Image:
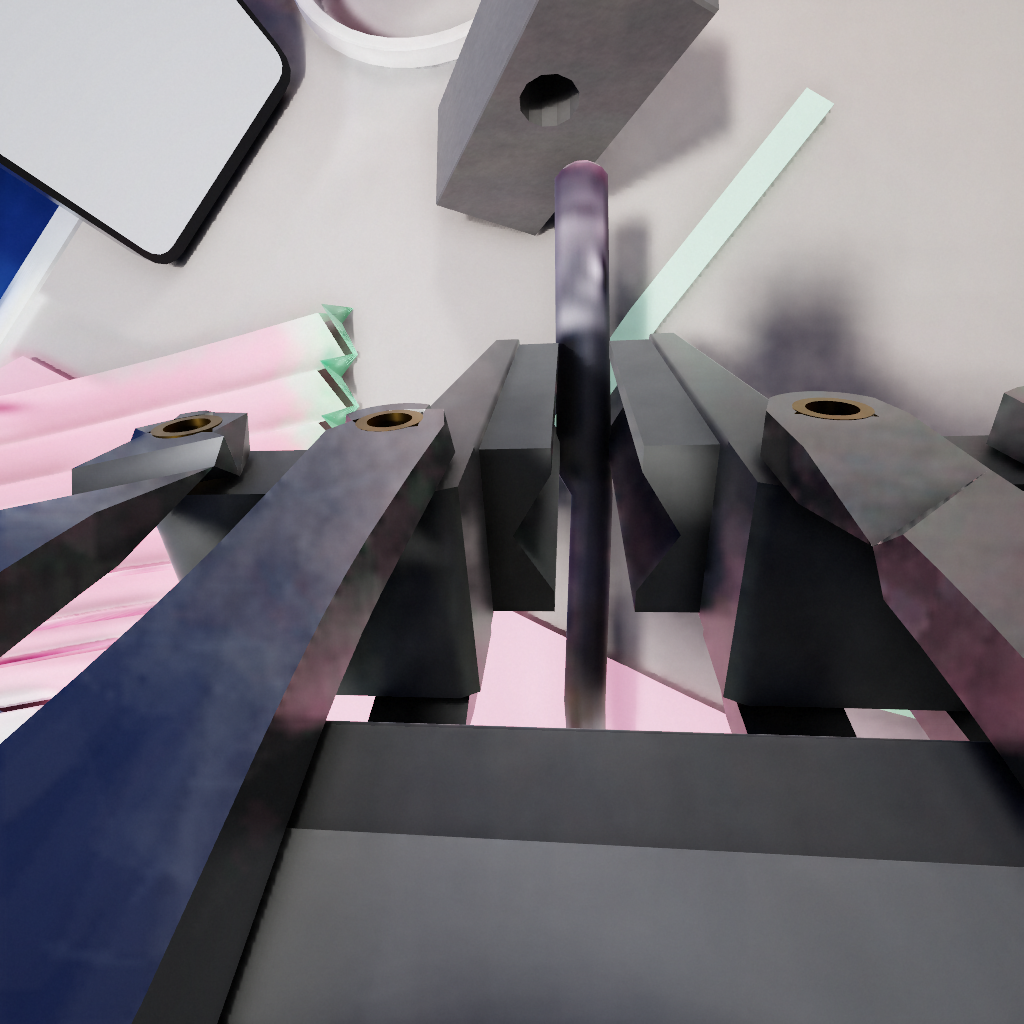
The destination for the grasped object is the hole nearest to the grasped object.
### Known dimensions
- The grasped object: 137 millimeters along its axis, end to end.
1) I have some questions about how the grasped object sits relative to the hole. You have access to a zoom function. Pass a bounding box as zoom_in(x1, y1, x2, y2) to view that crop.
zoom_in(430, 0, 790, 360)
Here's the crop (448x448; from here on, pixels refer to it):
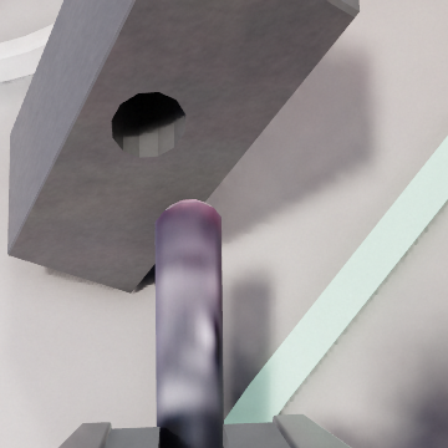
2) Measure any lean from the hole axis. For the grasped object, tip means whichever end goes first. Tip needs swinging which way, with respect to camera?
Away from the camera.
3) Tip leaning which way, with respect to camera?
Toward the camera.
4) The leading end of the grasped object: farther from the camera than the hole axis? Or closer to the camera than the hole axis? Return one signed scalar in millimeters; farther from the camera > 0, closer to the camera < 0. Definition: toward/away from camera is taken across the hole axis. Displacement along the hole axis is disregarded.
-1
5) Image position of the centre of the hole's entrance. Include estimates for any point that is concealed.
[148, 126]
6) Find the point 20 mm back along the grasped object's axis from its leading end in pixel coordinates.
[188, 333]
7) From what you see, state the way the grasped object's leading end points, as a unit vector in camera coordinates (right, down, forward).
[0.00, -1.00, 0.04]
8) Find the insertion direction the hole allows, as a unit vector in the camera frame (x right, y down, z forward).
[0.00, -0.99, 0.15]
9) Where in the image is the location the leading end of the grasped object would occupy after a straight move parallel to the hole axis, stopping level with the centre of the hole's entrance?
[186, 120]
